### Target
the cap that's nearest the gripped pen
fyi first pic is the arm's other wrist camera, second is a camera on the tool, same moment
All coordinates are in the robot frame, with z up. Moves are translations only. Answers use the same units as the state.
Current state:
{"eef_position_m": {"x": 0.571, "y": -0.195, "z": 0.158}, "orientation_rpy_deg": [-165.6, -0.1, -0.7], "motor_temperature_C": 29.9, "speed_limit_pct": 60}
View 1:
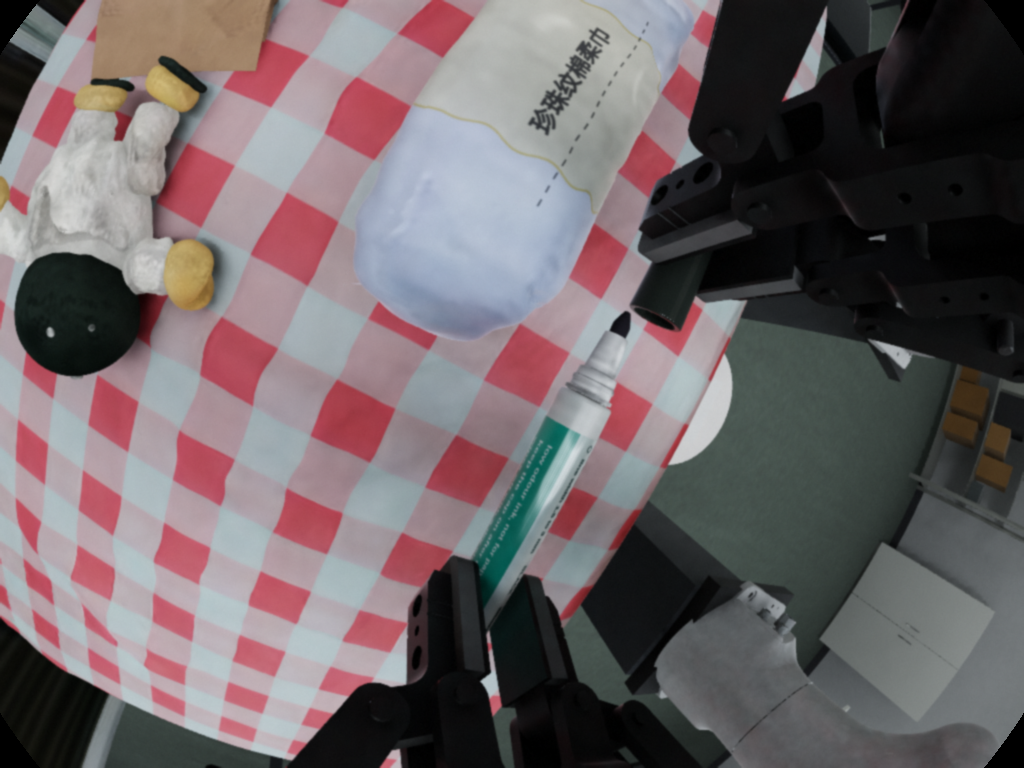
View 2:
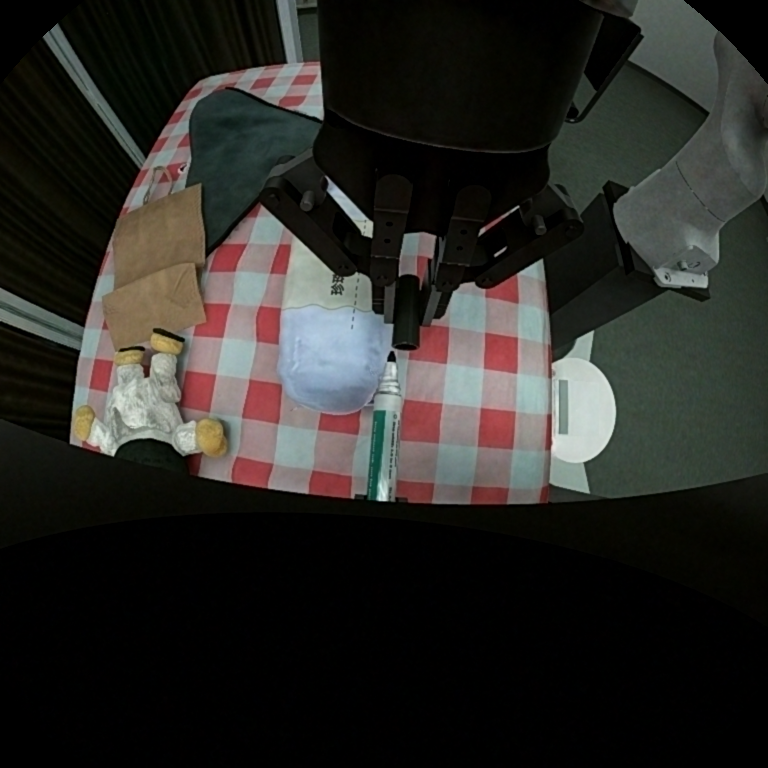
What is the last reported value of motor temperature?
29.9 C
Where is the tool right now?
{"x": 0.571, "y": -0.195, "z": 0.158}
